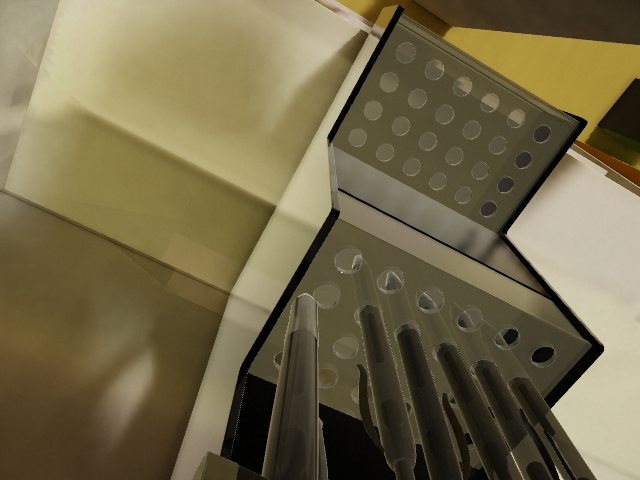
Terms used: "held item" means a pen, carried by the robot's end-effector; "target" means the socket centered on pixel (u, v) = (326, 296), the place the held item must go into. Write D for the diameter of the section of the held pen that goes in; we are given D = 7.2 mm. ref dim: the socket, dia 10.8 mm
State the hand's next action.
Tilt the pen's back end 15° further from the camera, pivoting on its leading end. Shift the pen 9.0 mm to the right and 2.2 mm further from the camera. Then push it straight in.
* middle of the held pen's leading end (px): (305, 296)
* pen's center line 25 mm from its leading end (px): (303, 315)
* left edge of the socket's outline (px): (313, 296)
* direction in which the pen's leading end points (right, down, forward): [0.00, -0.17, 0.99]
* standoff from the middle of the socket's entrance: 4.0 mm
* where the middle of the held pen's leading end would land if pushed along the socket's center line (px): (305, 291)
